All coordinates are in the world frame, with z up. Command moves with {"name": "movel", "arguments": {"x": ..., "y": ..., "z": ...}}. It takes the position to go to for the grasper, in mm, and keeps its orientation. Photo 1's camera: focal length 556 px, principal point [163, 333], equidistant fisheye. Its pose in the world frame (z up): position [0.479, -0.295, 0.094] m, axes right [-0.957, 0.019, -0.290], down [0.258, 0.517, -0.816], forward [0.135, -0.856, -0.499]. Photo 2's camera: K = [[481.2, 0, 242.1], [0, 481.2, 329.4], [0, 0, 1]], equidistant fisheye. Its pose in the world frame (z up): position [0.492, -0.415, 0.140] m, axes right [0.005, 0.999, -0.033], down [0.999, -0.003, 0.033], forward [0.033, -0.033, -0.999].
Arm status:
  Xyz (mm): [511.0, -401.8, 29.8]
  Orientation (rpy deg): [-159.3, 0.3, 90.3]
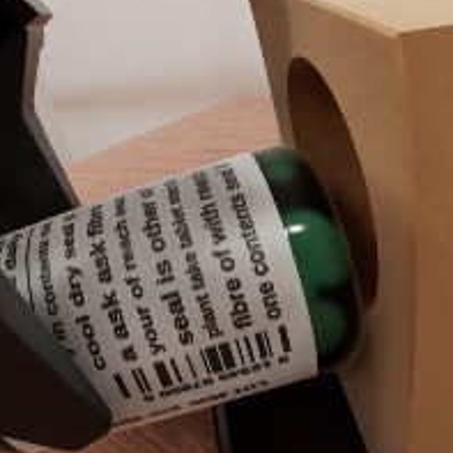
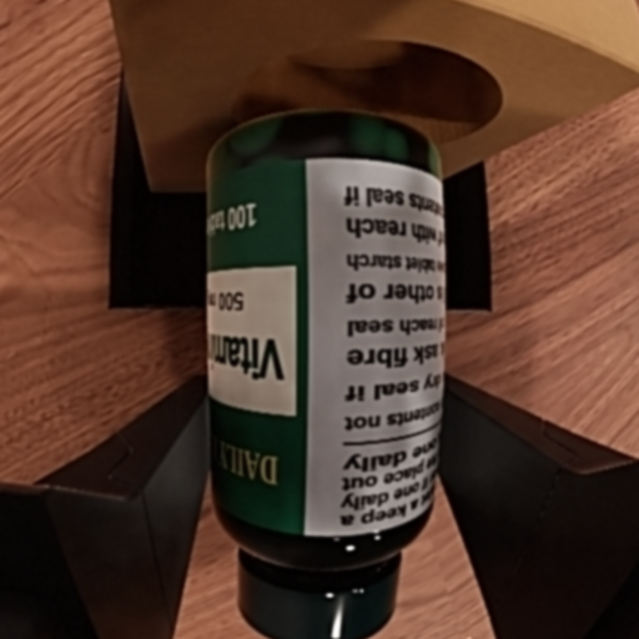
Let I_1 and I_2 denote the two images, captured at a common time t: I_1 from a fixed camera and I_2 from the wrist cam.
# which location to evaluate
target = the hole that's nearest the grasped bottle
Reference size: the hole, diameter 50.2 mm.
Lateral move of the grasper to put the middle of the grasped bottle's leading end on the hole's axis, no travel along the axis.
{"name": "movel", "arguments": {"x": 511.0, "y": -395.6, "z": 46.4}}
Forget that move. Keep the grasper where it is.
{"name": "movel", "arguments": {"x": 511.0, "y": -401.8, "z": 29.8}}
